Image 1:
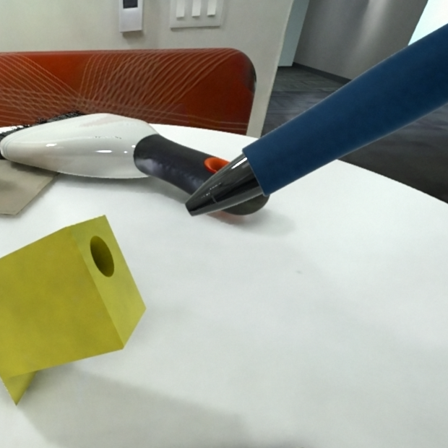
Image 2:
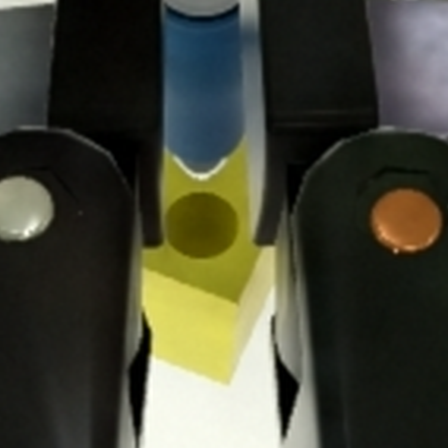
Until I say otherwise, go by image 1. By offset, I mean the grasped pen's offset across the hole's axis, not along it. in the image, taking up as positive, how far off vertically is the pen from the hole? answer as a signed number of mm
+3 mm
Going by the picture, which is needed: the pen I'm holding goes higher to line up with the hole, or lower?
lower
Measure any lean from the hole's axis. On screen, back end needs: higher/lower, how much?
Lower, 7°
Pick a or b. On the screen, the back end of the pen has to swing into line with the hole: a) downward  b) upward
a
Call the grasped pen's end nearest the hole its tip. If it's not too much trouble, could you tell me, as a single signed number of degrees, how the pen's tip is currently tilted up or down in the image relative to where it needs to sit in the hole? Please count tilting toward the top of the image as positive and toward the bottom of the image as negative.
-7°
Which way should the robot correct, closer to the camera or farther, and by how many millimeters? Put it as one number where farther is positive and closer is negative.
+1 mm
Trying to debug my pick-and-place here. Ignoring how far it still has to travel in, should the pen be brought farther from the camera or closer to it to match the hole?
Farther
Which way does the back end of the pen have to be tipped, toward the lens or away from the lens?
Away from the lens
